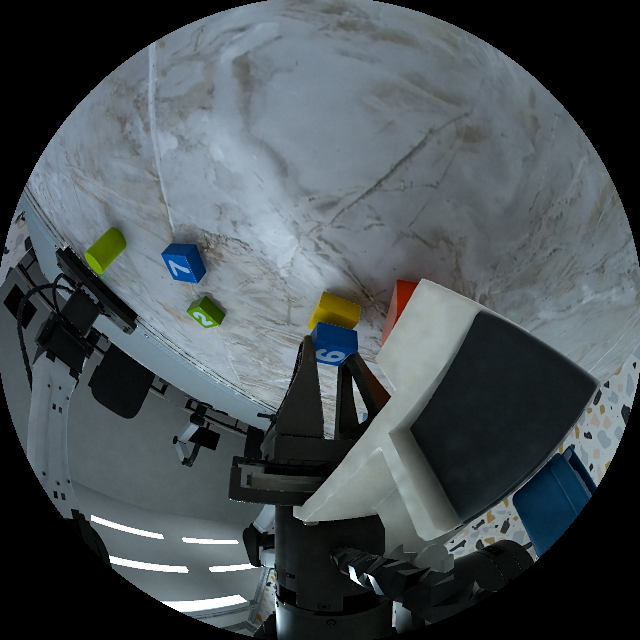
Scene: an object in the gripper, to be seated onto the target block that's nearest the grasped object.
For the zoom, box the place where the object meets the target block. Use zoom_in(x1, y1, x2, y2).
zoom_in(290, 280, 390, 380)
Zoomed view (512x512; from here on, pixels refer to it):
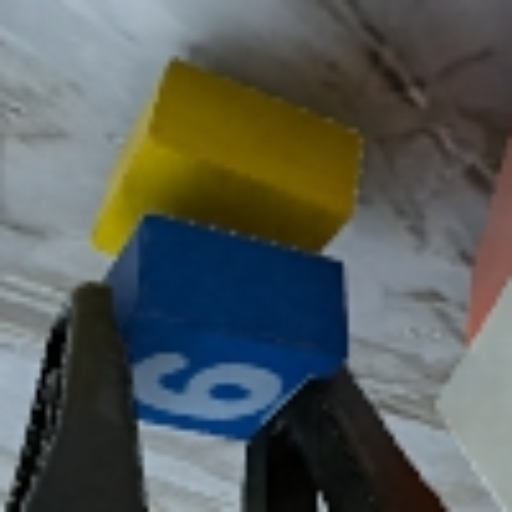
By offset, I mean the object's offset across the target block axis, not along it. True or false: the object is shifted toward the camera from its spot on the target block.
False
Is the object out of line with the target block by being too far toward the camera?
No
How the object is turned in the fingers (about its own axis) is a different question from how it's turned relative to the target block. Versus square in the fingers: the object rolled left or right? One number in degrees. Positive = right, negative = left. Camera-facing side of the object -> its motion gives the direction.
1
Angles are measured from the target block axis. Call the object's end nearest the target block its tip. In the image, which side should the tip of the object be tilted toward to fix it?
Right
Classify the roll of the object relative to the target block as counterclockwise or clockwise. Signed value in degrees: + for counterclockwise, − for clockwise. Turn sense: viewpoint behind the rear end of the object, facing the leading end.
-2
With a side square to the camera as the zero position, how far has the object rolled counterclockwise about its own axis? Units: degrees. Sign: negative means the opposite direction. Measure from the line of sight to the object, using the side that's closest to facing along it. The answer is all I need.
-22
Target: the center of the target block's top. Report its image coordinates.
(213, 235)
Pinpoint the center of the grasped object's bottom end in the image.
(207, 288)
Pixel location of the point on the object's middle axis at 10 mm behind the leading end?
(205, 352)
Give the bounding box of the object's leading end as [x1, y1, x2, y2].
[77, 205, 348, 355]
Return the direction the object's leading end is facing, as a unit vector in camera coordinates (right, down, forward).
[0.04, -0.80, 0.60]
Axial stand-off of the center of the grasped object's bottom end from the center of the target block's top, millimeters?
6.4 mm
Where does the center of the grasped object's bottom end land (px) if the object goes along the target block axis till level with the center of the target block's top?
(215, 249)
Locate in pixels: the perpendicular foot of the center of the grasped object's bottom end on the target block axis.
(204, 274)
